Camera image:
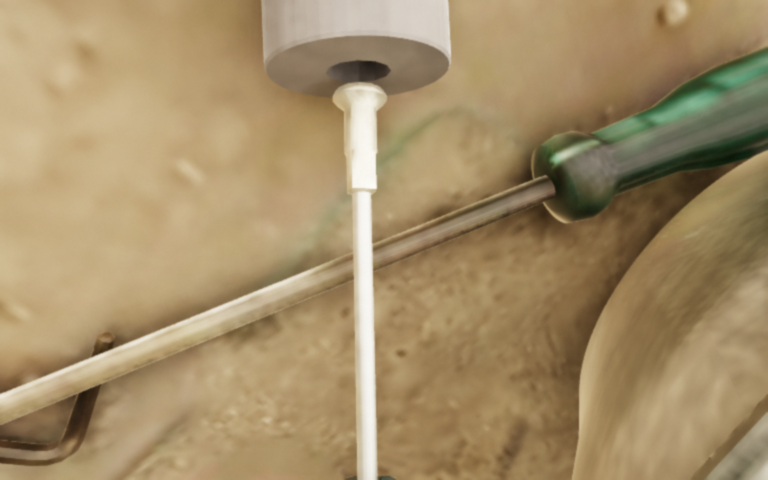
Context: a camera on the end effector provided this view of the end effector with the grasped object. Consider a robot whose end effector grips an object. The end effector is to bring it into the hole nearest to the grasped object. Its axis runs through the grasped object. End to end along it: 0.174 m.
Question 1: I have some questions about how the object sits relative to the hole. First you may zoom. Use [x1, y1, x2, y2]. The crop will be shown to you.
[250, 20, 460, 230]
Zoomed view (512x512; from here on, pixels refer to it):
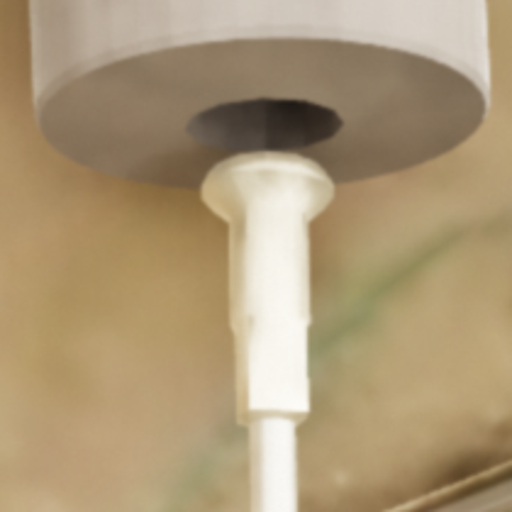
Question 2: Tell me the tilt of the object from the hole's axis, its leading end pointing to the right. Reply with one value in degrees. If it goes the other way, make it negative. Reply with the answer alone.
1.4
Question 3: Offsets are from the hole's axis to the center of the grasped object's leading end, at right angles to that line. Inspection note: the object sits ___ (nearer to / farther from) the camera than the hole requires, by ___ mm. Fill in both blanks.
Farther from, 4.1 mm
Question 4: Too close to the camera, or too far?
Too far.
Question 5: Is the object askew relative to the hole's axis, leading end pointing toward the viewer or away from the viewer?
Away
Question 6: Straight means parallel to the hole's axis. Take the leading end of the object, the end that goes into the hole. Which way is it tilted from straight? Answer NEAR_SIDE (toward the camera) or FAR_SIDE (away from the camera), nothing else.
FAR_SIDE
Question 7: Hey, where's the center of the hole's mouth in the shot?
[264, 126]
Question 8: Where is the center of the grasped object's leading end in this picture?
[267, 165]
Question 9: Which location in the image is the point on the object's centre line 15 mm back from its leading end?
[271, 372]
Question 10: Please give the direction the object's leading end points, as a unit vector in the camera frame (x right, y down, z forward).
[-0.03, -0.99, 0.15]
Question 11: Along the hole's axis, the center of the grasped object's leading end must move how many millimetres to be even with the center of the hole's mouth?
1.3 mm
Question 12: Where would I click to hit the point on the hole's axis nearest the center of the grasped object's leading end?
[265, 146]
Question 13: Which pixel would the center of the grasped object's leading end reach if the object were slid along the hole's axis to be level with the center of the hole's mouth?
[266, 146]
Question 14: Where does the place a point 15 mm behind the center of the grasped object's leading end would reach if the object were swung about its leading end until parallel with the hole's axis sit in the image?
[276, 377]
